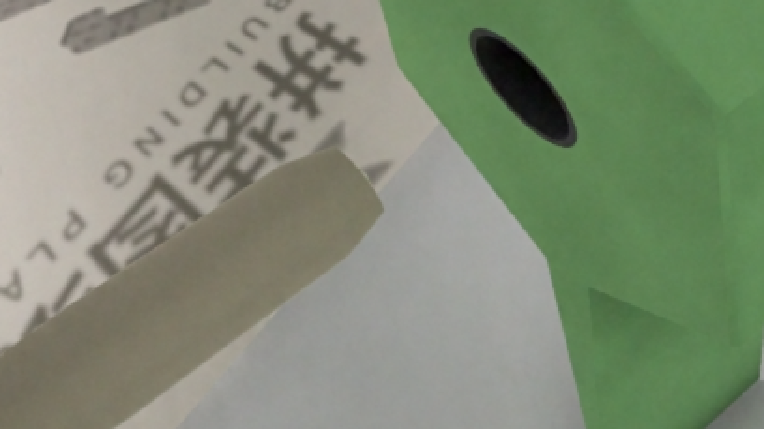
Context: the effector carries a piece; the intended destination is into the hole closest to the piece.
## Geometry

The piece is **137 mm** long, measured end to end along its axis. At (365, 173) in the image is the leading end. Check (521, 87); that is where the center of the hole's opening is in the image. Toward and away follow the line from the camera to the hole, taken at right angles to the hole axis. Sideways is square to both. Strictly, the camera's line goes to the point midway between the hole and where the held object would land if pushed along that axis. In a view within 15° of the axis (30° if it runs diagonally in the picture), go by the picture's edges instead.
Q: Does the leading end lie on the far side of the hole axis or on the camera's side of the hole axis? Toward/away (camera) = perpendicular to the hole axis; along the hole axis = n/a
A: Far side
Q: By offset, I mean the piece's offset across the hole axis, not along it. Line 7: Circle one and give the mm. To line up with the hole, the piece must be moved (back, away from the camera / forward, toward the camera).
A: Forward, toward the camera, 6 mm
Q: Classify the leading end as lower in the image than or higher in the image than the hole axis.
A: Higher
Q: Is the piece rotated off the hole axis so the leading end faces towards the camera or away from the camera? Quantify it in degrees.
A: Towards, 0.7°
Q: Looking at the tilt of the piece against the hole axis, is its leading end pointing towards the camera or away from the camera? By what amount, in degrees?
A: Towards, 0.7°
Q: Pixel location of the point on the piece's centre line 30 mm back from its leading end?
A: (80, 374)
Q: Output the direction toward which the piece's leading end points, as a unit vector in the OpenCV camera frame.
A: [0.78, -0.50, 0.38]
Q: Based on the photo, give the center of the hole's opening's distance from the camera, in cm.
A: 11.8 cm
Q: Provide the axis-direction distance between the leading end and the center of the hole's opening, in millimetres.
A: 16 mm
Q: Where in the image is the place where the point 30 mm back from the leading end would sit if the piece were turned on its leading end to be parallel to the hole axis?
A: (80, 373)
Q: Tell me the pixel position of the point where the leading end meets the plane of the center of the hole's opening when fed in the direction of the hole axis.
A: (492, 84)
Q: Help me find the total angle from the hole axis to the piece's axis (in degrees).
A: 0.8°
